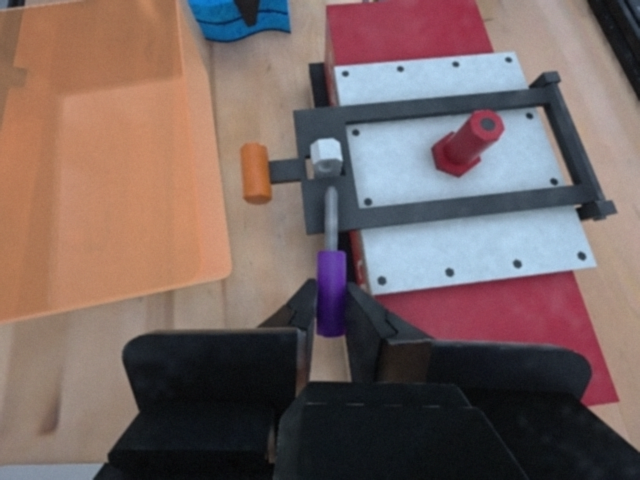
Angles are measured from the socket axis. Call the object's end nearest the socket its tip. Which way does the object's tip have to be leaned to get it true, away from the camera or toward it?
Away
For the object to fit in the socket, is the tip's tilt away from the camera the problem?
No
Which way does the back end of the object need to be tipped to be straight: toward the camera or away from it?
The back end needs to be tipped toward the camera.
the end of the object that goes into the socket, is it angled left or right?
right
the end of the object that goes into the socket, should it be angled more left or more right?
left
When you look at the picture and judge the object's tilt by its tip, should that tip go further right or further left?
The tip should go further left.
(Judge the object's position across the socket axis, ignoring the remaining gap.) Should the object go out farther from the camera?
Yes
